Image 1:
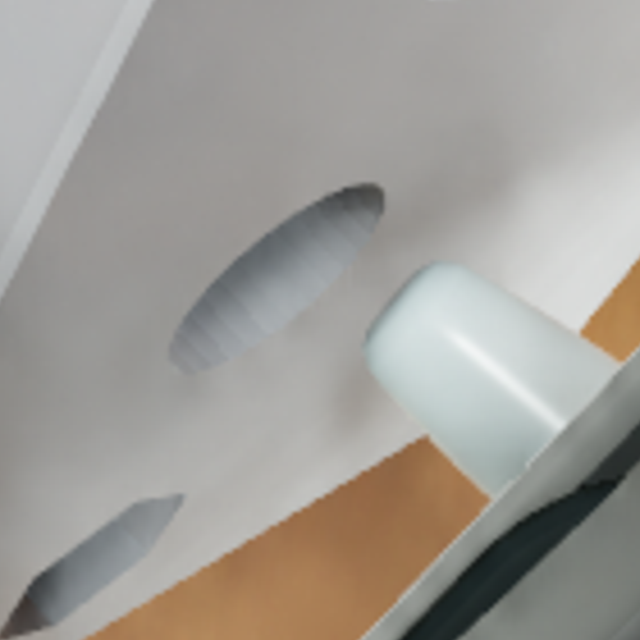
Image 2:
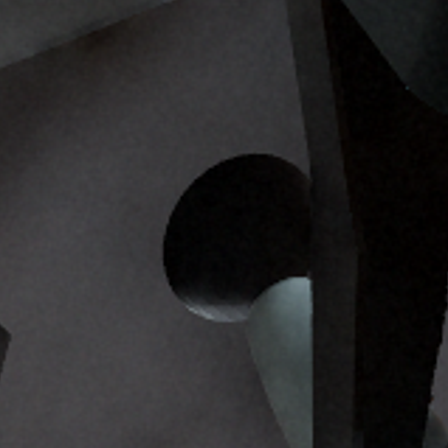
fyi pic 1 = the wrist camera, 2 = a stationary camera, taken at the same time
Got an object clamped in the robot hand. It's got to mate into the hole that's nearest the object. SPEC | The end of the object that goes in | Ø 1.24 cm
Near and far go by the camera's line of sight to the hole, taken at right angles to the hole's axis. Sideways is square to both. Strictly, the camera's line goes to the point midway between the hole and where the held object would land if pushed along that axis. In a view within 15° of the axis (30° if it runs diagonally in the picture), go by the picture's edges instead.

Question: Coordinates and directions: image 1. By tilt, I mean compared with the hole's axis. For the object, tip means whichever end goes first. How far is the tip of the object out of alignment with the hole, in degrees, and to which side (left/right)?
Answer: 8 degrees, left

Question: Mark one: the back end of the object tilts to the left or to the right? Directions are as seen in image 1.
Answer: right

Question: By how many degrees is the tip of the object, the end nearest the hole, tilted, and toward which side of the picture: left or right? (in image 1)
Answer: 8° to the left

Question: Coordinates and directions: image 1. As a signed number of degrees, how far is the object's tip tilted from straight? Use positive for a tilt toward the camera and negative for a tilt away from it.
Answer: +18°

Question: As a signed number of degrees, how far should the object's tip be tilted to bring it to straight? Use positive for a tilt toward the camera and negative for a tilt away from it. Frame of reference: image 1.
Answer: -18°

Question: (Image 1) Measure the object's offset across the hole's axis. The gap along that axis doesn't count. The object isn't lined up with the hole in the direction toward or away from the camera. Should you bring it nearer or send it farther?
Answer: Nearer

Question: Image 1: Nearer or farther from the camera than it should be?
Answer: farther

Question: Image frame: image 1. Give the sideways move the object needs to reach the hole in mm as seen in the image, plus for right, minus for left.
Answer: -3.8 mm
